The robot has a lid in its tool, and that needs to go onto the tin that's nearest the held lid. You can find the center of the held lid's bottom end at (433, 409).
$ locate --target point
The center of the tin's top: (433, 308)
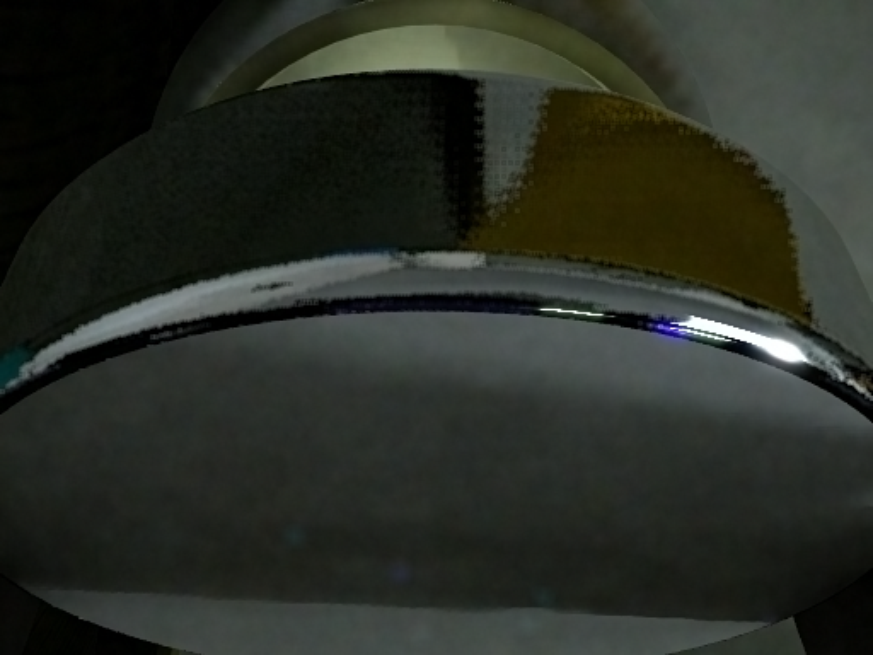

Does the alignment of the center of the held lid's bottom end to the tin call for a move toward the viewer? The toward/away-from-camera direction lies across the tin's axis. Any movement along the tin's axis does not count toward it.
Yes
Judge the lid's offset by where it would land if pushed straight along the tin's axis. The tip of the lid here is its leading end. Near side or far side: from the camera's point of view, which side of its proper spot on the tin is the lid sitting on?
Far side
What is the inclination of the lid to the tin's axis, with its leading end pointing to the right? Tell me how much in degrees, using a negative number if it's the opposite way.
+1
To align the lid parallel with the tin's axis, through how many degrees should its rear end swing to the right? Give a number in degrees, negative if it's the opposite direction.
+1
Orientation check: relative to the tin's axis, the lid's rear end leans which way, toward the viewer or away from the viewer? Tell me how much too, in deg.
Away, 30°
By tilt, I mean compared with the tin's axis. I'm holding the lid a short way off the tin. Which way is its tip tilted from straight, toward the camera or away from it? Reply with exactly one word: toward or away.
toward
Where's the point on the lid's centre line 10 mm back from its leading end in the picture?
(433, 526)
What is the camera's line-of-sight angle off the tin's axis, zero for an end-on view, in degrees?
22°
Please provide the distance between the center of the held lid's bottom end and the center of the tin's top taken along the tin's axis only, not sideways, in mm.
20 mm
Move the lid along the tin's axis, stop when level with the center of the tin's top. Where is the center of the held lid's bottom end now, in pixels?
(433, 316)
